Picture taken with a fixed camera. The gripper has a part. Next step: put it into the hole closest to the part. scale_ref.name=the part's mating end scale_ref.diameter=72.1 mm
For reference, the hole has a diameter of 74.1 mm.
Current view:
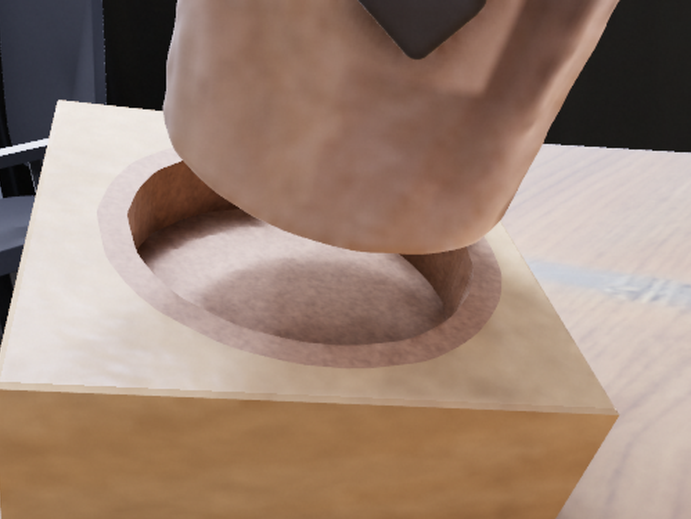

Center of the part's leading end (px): [337, 147]
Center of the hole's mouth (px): [303, 232]
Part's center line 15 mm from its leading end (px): [359, 78]
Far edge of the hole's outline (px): [321, 156]
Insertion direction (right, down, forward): [-0.17, 0.77, 0.62]
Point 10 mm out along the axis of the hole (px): [312, 190]
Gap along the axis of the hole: 19 mm
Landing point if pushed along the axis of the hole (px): [318, 226]
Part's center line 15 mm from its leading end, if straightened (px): [354, 75]
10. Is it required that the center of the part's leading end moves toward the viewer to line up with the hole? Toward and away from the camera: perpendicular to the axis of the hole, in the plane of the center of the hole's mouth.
Yes
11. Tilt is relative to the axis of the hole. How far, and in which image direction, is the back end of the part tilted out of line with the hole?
5° to the right
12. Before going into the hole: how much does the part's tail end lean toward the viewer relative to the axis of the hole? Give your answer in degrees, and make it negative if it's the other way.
3
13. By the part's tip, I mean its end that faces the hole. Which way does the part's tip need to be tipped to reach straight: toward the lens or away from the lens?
Toward the lens, by 3°.
